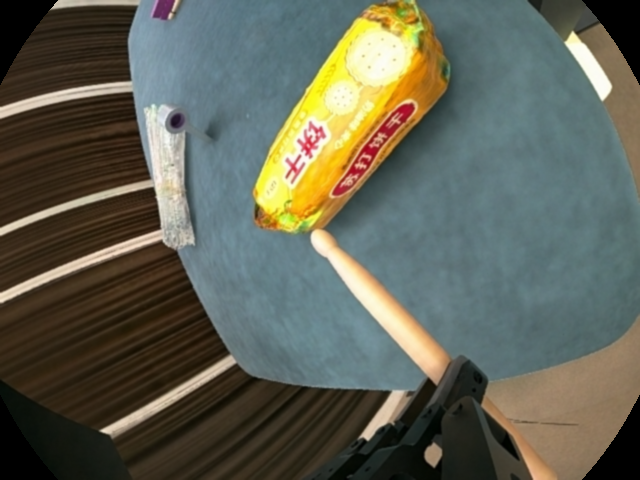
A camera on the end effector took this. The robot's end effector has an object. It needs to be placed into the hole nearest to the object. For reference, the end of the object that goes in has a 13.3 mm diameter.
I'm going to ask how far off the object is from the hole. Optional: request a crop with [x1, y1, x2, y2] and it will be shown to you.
[60, 30, 340, 310]
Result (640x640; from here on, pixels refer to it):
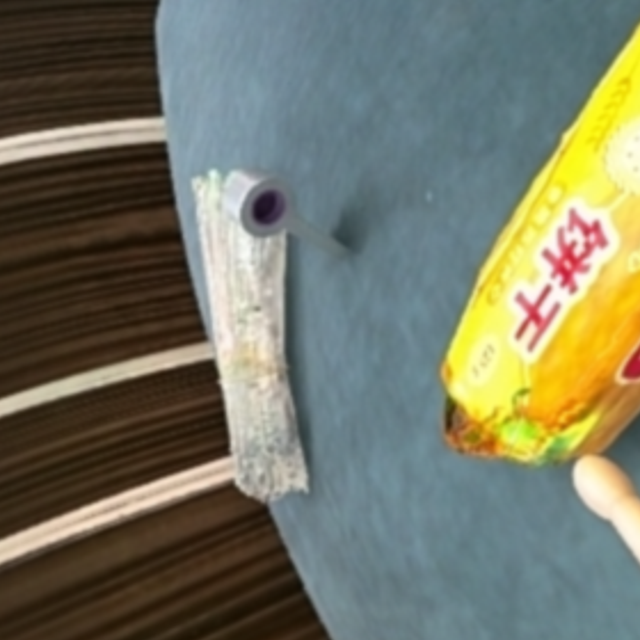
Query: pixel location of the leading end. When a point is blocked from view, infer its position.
[580, 461]
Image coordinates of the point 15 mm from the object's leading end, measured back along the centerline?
[612, 496]
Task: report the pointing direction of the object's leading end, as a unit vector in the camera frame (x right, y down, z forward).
[-0.59, -0.64, 0.49]
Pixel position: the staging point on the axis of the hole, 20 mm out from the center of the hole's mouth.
[280, 217]
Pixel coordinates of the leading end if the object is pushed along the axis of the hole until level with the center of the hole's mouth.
[267, 218]
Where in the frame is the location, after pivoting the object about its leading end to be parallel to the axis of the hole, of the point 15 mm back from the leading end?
[620, 492]
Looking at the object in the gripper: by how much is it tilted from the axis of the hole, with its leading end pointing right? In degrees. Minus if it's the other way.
+11
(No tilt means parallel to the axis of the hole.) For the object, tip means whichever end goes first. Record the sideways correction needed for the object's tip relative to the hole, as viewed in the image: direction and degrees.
Left, 11°
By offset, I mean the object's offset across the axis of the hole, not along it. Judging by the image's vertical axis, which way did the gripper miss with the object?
Down
